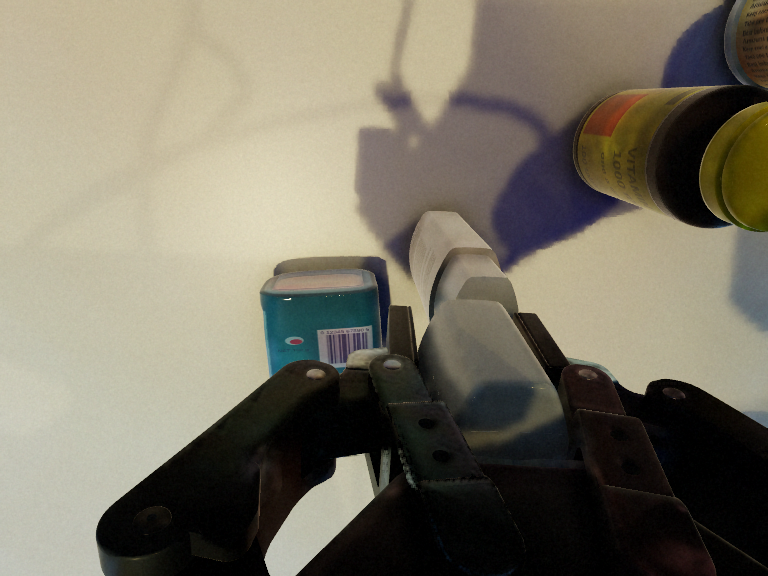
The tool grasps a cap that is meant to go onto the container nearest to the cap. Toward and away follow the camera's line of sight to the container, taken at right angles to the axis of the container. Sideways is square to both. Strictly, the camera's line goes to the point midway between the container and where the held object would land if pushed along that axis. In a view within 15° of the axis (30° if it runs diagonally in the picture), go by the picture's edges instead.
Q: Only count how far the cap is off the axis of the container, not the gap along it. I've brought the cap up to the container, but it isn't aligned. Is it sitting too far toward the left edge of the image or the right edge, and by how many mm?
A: The left edge, 11 mm

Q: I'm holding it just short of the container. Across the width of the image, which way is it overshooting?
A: To the left.
